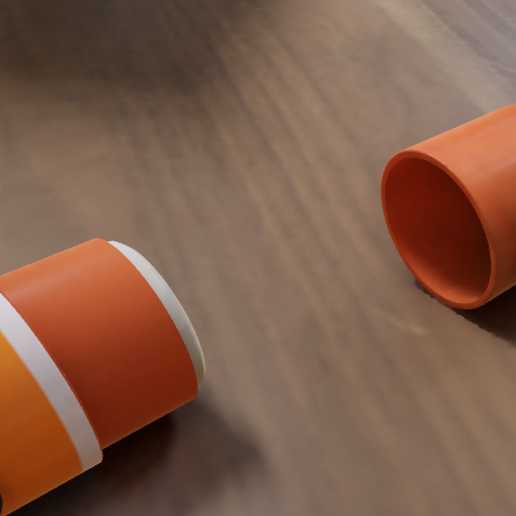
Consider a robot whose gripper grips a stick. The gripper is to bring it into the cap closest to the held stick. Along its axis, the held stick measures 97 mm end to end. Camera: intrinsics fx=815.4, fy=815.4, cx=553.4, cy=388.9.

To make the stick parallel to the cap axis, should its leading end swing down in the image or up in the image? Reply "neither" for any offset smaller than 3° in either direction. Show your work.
Leading end at (159, 314)
20 mm back along its center line: (11, 384)
If it were straight, that would be at (11, 385)
The difference has a component of 0.7 px up in the image
At about 8.4 px/mm, that's 0.7 / 8.4 = 0.1 mm
Its back end leans asin(0.1 / 20) = 0° that way
=> neither
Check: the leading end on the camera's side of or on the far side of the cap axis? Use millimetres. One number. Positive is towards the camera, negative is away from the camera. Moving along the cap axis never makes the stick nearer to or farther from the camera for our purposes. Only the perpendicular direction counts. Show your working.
Leading end at (159, 314), cap at (435, 233)
Gap along the axis ≈ 41.0 mm
Pushed straight in, it lands at (388, 205)
Its miss has a component of 29.4 px away from the camera
Scale that way ≈ 3.22 px/mm
Offset = 29.4 / 3.22 = 9.1 mm
=> -9.1
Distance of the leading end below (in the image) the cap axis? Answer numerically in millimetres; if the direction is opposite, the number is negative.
-7.4
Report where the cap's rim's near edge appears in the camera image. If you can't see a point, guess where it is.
(477, 214)
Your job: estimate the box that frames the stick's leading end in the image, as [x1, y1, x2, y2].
[110, 238, 209, 385]
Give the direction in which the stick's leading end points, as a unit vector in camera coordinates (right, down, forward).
[0.65, -0.49, 0.57]
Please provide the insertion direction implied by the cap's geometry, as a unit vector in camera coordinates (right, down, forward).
[0.66, -0.50, 0.56]
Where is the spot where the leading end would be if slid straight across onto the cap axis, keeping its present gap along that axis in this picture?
(206, 353)
